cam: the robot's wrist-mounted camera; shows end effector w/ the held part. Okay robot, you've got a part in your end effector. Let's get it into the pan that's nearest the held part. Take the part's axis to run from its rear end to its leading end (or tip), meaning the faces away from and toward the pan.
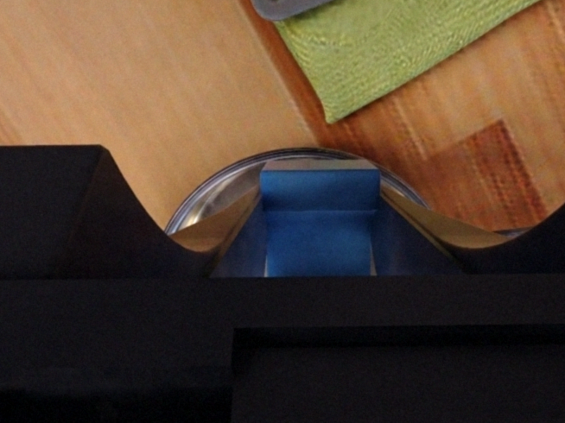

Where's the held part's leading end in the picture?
(317, 257)
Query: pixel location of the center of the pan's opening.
(304, 299)
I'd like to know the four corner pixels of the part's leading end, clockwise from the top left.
(267, 160), (366, 159), (366, 351), (270, 352)
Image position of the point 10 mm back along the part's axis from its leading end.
(318, 267)
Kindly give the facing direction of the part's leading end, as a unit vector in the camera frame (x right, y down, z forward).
[0.00, -0.12, 0.99]
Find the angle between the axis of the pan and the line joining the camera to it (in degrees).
25
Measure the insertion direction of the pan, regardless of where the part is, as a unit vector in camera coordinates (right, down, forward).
[0.01, -0.21, 0.98]
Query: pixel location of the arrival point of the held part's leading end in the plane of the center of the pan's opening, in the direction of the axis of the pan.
(317, 251)
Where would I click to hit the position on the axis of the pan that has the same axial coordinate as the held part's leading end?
(304, 307)
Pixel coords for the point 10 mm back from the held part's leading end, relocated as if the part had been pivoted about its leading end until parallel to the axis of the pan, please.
(318, 270)
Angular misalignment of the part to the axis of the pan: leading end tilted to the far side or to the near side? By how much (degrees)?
6° to the far side
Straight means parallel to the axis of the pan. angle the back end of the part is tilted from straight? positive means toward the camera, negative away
+6°
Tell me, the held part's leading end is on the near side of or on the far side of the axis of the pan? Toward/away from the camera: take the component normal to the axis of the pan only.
near side
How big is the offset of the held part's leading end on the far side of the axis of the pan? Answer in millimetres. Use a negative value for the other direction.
-16.2
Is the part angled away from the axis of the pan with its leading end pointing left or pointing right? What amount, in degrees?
1° left
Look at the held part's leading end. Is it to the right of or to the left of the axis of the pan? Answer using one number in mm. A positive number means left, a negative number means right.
-4.3
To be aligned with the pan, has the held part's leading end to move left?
yes
